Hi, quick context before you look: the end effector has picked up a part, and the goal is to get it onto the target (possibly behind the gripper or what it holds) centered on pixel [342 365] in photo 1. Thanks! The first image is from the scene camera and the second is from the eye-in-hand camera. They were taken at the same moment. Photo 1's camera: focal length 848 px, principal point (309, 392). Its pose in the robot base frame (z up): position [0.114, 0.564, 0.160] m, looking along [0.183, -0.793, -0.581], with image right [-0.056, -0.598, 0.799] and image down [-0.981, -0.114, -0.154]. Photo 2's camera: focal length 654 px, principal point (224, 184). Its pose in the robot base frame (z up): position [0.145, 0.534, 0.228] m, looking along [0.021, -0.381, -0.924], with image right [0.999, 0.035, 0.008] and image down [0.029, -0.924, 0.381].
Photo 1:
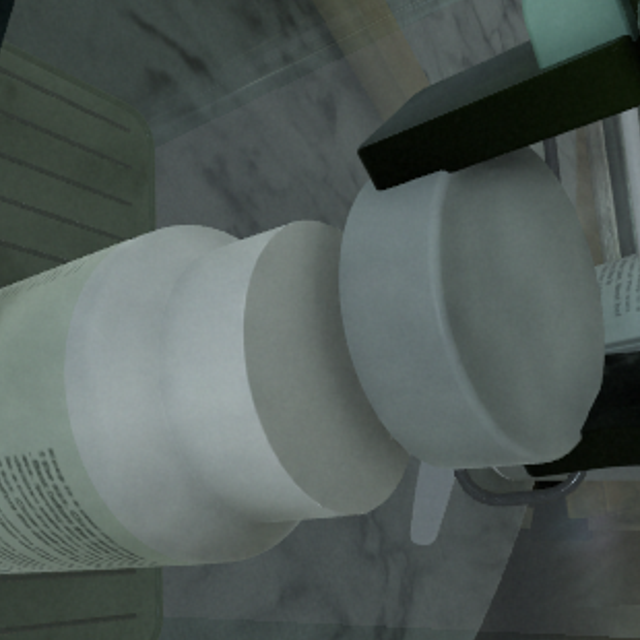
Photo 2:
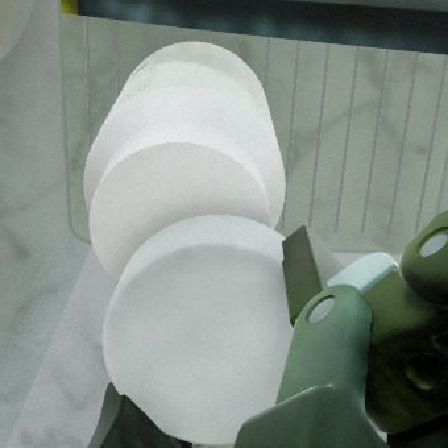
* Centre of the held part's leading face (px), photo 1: (440, 315)
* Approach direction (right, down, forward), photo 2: [-0.01, -0.38, 0.92]
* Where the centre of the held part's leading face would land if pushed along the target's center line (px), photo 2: (218, 298)
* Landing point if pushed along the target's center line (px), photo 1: (403, 323)
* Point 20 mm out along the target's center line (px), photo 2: (174, 274)
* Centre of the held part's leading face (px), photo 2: (218, 313)
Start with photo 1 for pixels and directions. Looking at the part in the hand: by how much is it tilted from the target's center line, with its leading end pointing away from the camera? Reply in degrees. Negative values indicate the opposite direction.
7
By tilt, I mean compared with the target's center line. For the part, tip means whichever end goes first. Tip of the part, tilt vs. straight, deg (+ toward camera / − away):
-7°
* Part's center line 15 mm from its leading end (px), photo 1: (529, 295)
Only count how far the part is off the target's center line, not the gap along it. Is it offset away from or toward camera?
Away
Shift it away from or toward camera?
Toward
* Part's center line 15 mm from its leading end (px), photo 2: (216, 347)
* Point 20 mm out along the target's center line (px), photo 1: (475, 337)
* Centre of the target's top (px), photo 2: (180, 228)
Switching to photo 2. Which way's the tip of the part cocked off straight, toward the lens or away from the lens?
Away
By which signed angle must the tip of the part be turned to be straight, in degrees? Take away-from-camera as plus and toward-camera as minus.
-6°
